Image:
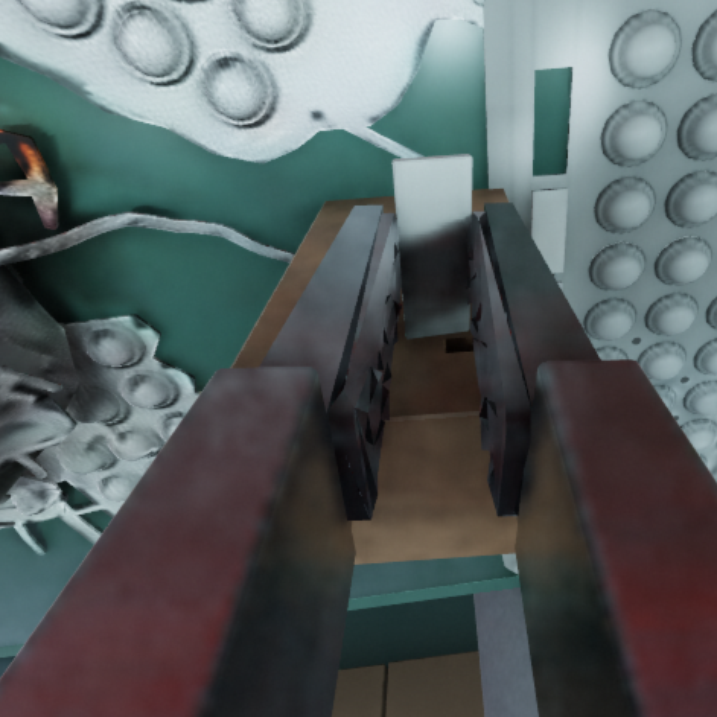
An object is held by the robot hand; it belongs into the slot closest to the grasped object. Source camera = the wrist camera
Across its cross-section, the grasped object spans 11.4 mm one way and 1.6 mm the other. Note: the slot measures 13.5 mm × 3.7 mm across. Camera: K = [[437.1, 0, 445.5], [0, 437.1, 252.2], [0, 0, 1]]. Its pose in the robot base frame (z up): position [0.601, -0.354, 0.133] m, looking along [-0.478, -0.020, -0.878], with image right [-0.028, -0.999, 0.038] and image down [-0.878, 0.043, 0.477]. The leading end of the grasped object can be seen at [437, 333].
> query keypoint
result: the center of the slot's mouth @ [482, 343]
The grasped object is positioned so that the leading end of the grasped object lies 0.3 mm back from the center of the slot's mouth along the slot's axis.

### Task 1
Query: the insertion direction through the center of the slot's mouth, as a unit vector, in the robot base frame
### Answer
[-1.00, -0.04, 0.00]

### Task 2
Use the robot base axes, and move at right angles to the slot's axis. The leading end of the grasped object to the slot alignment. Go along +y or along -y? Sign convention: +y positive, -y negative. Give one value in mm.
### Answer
-7.7

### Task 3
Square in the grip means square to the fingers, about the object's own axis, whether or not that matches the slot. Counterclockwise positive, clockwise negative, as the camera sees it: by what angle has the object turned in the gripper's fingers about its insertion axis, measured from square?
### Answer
10°

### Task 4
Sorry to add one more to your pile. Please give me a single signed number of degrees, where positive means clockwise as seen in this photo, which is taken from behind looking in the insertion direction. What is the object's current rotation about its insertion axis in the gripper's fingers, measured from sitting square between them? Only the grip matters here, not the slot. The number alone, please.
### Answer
-10

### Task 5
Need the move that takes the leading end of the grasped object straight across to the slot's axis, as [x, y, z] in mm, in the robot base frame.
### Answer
[0.3, -7.7, 3.3]

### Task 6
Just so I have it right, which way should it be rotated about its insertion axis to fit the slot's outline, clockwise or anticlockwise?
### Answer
Clockwise

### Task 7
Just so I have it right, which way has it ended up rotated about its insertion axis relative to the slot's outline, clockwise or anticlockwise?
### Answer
Anticlockwise

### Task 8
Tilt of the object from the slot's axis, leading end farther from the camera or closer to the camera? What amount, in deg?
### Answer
farther, 1°

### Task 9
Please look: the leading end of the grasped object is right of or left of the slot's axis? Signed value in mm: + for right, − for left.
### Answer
-7.7

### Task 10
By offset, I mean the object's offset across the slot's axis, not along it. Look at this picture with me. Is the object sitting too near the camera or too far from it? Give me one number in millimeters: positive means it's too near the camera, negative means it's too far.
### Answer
-3.1 mm

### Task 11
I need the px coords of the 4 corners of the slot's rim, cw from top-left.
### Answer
[443, 338], [519, 333], [523, 347], [443, 353]

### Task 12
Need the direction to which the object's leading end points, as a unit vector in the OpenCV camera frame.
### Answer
[0.01, 0.87, 0.50]

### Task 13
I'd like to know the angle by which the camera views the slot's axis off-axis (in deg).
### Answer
50°

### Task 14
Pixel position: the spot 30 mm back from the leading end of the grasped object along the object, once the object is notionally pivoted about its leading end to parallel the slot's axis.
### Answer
[421, 170]

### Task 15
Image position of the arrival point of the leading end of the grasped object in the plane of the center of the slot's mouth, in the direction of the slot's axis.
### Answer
[437, 334]
